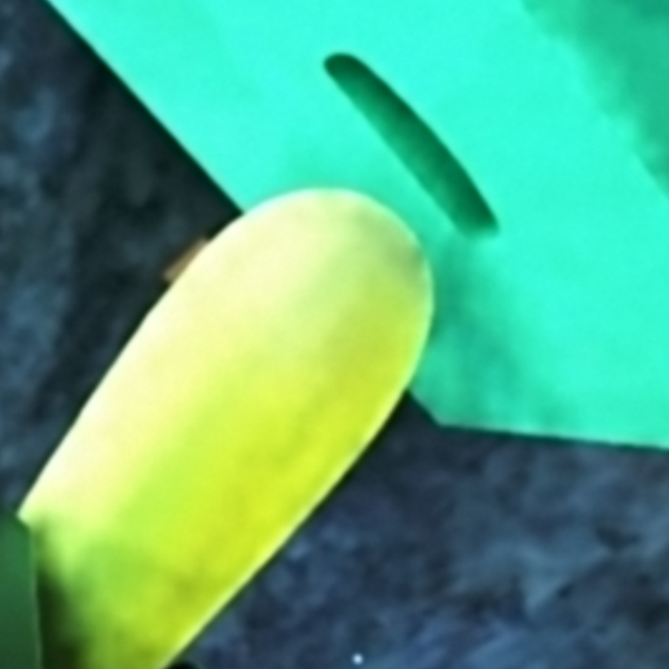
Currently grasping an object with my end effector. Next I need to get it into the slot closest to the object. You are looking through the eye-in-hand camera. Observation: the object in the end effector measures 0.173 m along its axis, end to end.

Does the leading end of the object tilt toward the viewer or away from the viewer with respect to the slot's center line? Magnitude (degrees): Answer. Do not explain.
toward, 9°
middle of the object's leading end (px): (389, 219)
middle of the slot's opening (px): (418, 148)
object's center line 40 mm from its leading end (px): (105, 604)
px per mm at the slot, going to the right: 11.5
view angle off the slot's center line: 55°
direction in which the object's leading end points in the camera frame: [0.61, -0.78, 0.15]
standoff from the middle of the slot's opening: 7 mm
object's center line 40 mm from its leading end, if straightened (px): (101, 603)
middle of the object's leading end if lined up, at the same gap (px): (373, 208)
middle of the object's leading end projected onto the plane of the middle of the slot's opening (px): (434, 159)
